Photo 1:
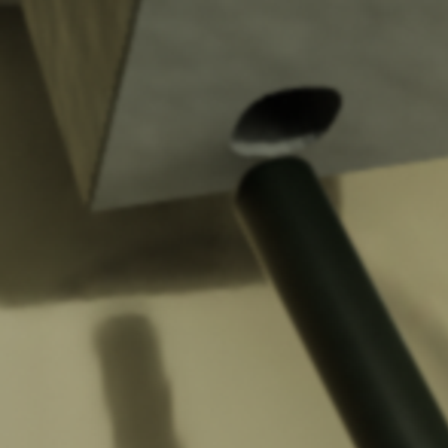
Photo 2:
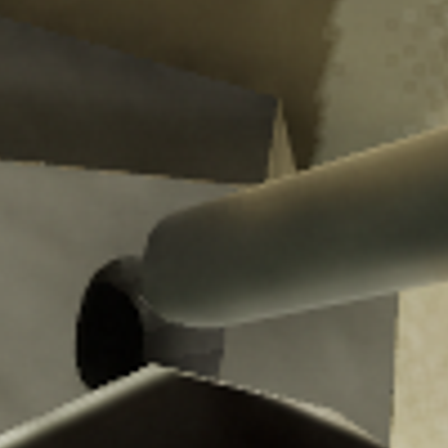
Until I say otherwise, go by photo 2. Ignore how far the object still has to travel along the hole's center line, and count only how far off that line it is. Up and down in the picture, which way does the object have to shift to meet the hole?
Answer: Down
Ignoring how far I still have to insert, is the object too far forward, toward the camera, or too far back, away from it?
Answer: It's too far back.
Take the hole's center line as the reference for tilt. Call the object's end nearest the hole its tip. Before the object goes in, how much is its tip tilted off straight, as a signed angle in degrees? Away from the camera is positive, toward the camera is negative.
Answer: +6°
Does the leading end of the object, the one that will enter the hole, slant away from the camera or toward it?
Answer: away
